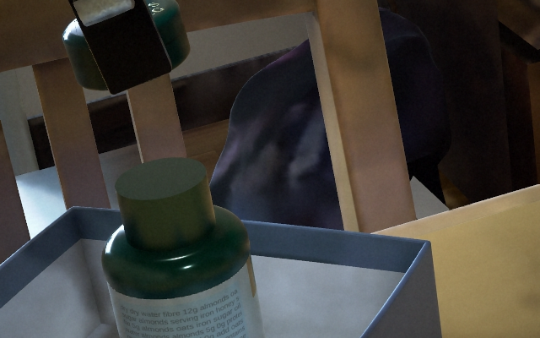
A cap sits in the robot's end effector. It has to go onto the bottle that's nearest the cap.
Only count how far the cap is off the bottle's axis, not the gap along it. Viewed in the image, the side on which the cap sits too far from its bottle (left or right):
Left
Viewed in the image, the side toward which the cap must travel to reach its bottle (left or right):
Right
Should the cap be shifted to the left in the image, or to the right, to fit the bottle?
It should be shifted to the right.
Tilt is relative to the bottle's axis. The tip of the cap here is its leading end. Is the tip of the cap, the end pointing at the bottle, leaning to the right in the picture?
Yes
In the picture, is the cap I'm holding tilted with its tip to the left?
No
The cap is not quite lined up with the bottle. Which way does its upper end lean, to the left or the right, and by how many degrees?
To the left, 5°
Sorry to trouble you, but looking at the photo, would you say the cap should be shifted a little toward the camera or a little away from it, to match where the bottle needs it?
toward
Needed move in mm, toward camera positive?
17.1 mm
